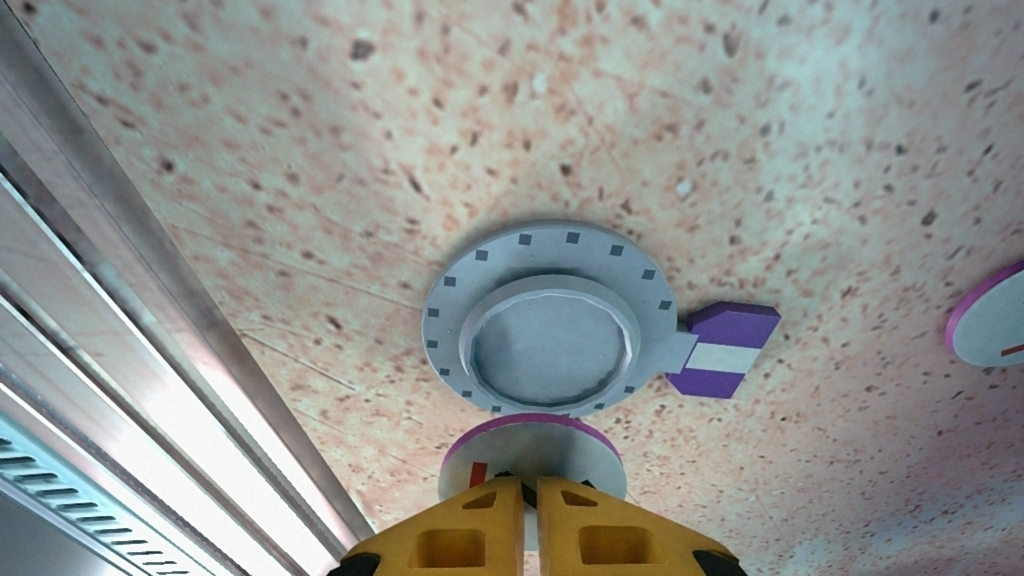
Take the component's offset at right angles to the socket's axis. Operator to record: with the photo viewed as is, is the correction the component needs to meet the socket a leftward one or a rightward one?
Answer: Rightward
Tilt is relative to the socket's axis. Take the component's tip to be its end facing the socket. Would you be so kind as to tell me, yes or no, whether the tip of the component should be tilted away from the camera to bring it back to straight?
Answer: No
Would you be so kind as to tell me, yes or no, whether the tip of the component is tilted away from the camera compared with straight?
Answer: Yes
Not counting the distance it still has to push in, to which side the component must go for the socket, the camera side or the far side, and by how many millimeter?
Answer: To the camera side, 6.1 mm.
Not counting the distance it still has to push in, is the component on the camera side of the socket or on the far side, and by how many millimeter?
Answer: On the far side, 6.1 mm.
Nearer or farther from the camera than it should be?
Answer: farther
